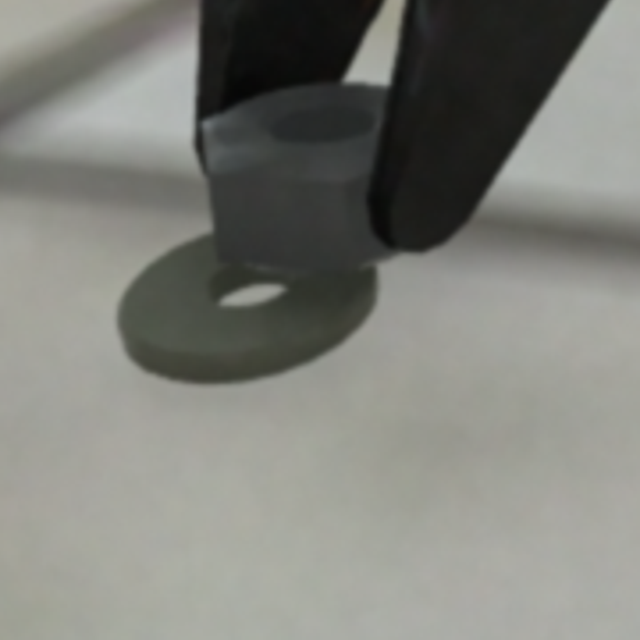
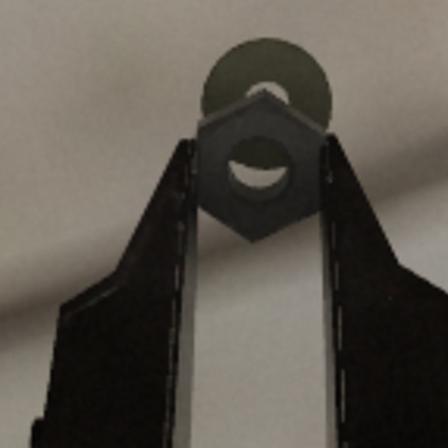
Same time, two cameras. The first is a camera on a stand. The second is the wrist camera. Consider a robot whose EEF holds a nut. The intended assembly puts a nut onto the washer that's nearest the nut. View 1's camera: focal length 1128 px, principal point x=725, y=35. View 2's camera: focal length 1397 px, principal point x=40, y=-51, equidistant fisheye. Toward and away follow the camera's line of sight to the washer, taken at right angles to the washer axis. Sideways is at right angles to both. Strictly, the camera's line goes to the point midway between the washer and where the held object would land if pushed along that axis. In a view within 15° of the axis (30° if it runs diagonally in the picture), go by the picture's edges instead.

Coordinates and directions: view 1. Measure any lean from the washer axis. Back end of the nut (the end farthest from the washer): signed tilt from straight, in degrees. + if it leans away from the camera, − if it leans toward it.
3.5°
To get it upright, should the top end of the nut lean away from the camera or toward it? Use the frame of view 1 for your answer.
toward
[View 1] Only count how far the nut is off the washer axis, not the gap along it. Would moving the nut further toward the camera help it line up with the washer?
Yes
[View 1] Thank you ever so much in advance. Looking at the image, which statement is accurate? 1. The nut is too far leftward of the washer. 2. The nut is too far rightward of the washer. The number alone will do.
2
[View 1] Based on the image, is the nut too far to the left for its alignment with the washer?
No
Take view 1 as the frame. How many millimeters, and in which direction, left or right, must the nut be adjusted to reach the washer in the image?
5.6 mm, left
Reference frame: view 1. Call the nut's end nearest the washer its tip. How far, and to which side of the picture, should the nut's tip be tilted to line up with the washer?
2.2° to the right
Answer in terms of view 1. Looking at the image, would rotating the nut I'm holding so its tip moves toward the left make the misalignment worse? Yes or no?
Yes
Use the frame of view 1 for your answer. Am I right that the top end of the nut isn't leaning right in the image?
No
